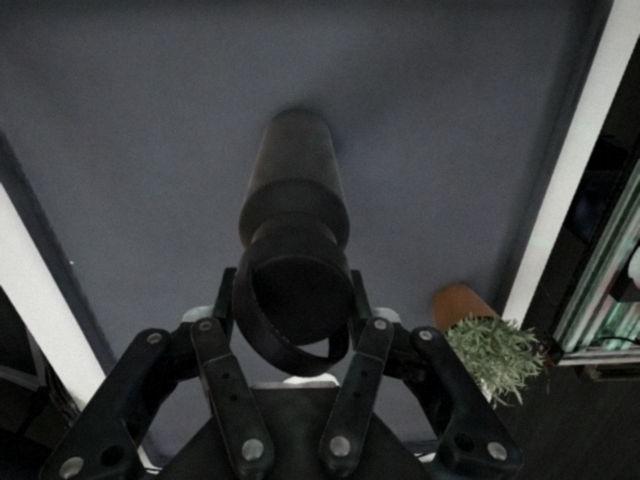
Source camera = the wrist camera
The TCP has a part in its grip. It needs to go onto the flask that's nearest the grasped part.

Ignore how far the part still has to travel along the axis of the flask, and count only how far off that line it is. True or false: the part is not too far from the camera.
True
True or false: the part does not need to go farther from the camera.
False
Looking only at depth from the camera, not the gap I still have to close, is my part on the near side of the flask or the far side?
It's on the near side.
